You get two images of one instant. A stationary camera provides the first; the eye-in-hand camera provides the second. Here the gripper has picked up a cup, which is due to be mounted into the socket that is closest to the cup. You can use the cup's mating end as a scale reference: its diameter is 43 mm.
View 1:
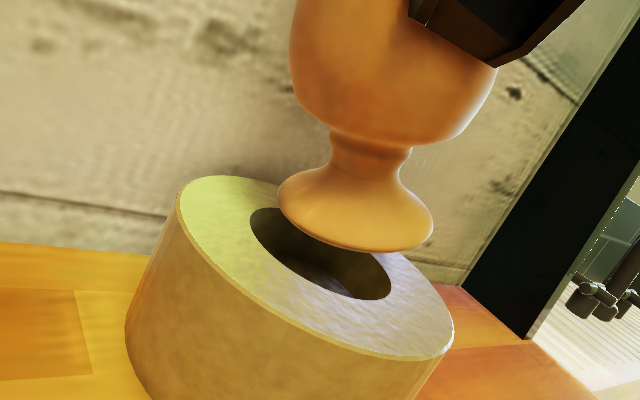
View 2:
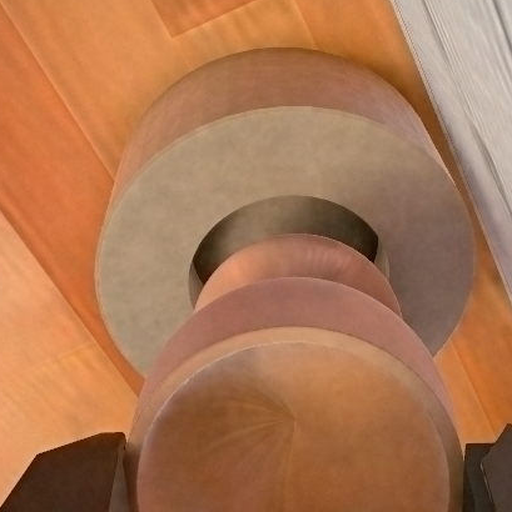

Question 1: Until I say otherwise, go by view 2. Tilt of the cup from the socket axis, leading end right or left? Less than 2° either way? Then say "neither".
Right

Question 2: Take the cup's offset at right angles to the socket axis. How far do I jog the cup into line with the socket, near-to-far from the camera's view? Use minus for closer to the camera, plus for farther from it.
-3.3 mm

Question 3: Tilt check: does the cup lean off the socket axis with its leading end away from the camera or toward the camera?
Away
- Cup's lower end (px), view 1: (353, 213)
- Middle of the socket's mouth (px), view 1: (322, 249)
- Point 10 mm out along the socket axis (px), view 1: (338, 219)
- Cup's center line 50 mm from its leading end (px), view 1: (398, 22)
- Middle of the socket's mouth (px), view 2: (289, 283)
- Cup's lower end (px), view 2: (297, 333)
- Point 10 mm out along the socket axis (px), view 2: (293, 311)
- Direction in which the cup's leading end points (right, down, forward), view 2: [-0.01, -0.15, 0.99]
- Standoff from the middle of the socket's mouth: 13.1 mm
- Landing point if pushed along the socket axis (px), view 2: (292, 295)
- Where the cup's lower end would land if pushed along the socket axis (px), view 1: (331, 252)

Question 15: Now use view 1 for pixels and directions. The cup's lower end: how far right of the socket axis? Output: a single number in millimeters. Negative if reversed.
2.7

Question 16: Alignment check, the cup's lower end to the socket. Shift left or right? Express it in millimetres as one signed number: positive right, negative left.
-2.7
